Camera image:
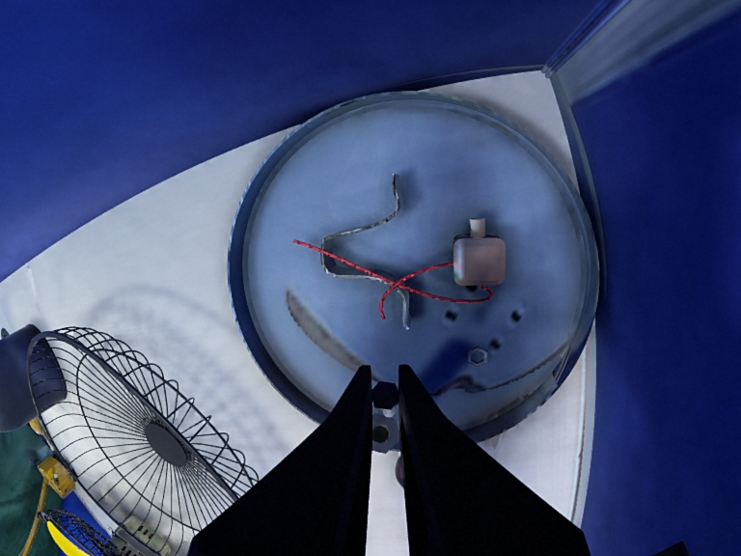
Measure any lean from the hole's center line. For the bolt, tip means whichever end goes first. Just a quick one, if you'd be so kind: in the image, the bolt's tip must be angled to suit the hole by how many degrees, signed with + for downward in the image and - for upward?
-5°
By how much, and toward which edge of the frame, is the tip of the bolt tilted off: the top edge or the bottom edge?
5° toward the bottom edge
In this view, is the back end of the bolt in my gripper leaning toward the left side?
Yes
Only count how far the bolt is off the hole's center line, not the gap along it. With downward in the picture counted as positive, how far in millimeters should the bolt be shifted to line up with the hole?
+8 mm
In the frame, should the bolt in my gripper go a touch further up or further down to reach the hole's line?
down
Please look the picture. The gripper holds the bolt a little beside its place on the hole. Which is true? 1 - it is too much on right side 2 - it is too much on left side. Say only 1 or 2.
1
